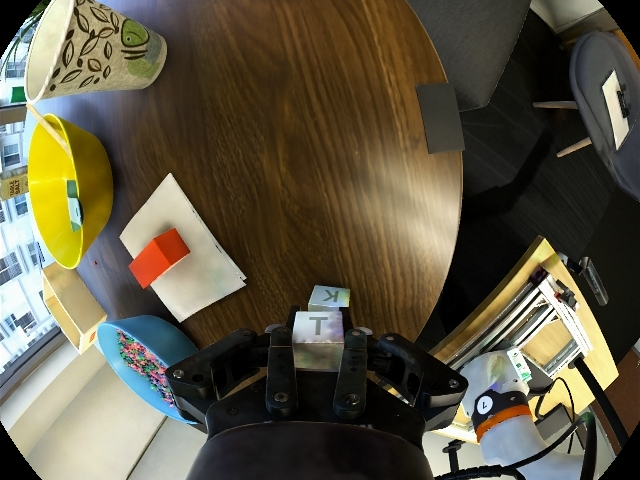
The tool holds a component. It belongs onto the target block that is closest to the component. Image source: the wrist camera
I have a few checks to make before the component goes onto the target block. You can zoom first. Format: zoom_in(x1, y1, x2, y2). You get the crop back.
zoom_in(250, 270, 370, 390)
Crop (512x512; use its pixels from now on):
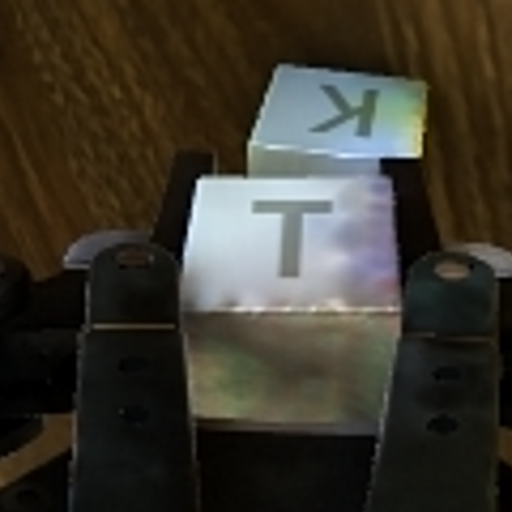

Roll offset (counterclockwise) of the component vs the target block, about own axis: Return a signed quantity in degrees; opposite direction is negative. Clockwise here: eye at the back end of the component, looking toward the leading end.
2.6

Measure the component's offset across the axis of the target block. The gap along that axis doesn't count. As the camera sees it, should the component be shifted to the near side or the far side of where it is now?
the far side

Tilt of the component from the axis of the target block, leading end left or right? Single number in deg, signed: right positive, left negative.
-7.6

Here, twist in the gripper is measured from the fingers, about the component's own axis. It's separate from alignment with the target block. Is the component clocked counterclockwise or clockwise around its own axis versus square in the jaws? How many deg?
Counterclockwise, 2.1 degrees

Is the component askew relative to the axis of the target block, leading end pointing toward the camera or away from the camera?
Away

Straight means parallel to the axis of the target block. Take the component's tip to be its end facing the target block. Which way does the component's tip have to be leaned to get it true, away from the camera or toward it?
Toward

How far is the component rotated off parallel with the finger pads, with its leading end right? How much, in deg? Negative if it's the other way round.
0.2

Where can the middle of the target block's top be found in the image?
(328, 220)

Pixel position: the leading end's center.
(295, 249)

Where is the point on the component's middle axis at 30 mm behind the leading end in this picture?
(289, 384)

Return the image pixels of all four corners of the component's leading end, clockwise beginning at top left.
(196, 172), (392, 173), (386, 317), (207, 316)

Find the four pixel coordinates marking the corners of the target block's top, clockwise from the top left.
(246, 143), (418, 163), (404, 290), (245, 270)

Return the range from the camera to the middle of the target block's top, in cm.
19.4 cm

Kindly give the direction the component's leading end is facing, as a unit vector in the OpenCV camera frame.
[0.03, -0.33, 0.95]

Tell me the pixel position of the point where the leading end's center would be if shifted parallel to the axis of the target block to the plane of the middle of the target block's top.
(315, 176)

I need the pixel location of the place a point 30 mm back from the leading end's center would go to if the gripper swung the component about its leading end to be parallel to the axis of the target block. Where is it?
(258, 386)
